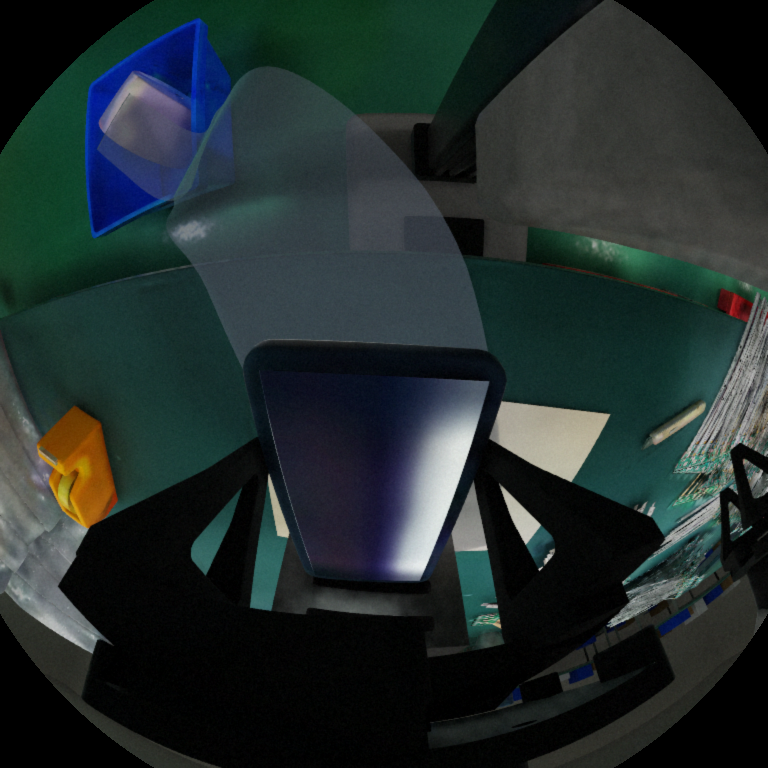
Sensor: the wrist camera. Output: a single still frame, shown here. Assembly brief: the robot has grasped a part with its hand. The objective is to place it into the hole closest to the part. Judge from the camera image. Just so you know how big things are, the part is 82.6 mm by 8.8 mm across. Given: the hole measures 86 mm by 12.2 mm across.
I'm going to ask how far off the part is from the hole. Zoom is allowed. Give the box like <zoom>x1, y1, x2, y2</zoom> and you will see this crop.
<zoom>220, 290, 640, 710</zoom>
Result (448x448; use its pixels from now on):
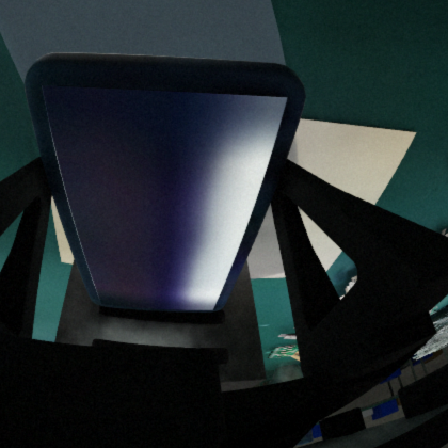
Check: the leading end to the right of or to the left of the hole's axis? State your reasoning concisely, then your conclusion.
Leading end at [157, 306], hole at [162, 314]
Gap along the axis ≈ 12.1 mm
Pushed straight in, it lands at [154, 313]
Its miss has a component of 7.4 px to the left
Scale that way ≈ 1.51 px/mm
Offset = 7.4 / 1.51 = 4.9 mm
Final answer: left
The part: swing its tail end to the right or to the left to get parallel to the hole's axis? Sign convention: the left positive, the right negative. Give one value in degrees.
-6
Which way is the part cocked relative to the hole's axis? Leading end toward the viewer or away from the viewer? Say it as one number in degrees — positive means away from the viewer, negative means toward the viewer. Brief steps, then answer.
Leading end at [157, 306]
50 mm back along its center line: [158, 273]
If it were straight, that would be at [170, 267]
The difference has a component of 8.6 px toward the viewer
At about 1.57 px/mm, that's 8.6 / 1.57 = 5.5 mm
Its tail end leans asin(5.5 / 50) = 6° that way, so its leading end points away from the viewer
Final answer: 6
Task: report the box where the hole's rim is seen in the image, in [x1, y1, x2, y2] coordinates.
[98, 299, 225, 324]
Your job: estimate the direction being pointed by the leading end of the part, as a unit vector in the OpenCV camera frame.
[-0.05, 0.84, 0.55]
